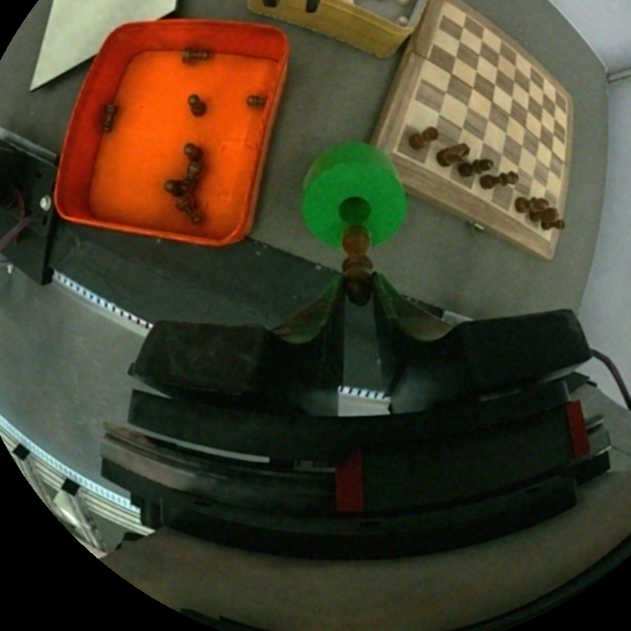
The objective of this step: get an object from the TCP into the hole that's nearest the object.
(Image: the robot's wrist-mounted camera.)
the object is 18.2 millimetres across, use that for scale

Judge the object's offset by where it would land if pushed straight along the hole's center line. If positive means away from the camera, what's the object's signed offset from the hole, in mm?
+8.7 mm
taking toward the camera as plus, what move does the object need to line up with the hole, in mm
+8.7 mm
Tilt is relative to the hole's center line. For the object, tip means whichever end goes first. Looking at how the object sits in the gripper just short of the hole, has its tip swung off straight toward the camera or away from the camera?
Its tip has swung 4° away from the camera.
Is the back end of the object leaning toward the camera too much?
Yes
